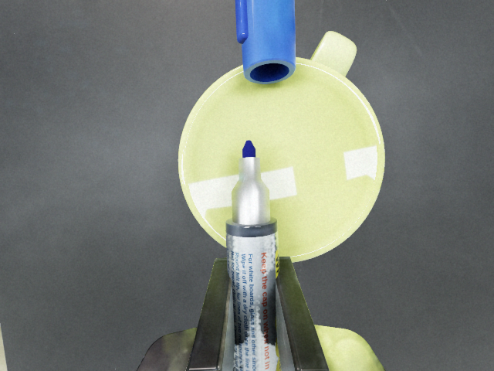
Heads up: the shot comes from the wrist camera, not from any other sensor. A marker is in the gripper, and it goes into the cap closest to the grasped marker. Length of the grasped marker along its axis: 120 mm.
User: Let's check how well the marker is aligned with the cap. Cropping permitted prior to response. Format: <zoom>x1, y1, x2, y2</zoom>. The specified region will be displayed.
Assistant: <zoom>130, 30, 340, 240</zoom>
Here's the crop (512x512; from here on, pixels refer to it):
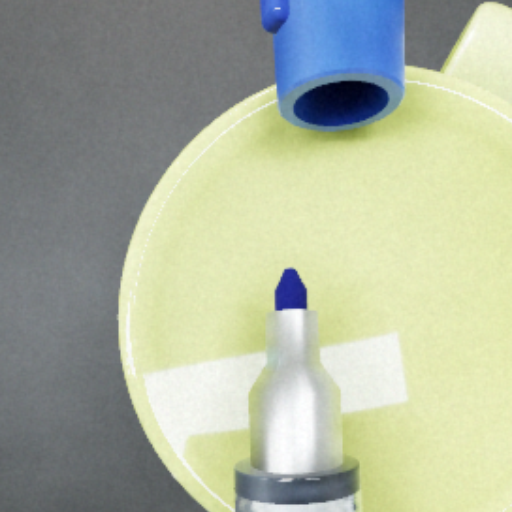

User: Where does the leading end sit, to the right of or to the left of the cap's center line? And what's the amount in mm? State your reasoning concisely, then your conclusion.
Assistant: Leading end at (289, 266), cap at (340, 105)
Gap along the axis ≈ 21.9 mm
Pushed straight in, it lands at (281, 101)
Its miss has a component of 58.7 px to the left
Scale that way ≈ 7.34 px/mm
Offset = 58.7 / 7.34 = 8.0 mm
Answer: Left, 8.0 mm

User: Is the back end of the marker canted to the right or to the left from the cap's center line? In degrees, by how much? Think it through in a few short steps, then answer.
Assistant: Leading end at (289, 266)
30 mm back along its center line: (297, 480)
If it were straight, that would be at (300, 477)
The difference has a component of 2.4 px to the left
At about 6.97 px/mm, that's 2.4 / 6.97 = 0.3 mm
Its back end leans asin(0.3 / 30) = 1° that way, so its leading end points to the right
Answer: Left, 1°

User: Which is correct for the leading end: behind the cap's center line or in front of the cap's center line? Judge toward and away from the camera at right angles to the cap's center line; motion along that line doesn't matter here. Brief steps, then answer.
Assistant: Leading end at (289, 266), cap at (340, 105)
Gap along the axis ≈ 21.9 mm
Pushed straight in, it lands at (281, 101)
Its miss has a component of 9.5 px toward the viewer
Scale that way ≈ 3.45 px/mm
Offset = 9.5 / 3.45 = 2.8 mm
Answer: In front

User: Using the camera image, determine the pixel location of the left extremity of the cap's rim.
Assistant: (292, 109)

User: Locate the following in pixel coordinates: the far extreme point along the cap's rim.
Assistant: (338, 125)

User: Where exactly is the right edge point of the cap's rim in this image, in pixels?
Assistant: (388, 101)

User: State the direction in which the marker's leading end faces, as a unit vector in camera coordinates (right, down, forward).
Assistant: [-0.04, -1.00, -0.04]

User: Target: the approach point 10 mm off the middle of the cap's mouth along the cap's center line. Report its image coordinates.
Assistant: (343, 179)

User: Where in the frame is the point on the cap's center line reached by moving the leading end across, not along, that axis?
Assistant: (346, 265)
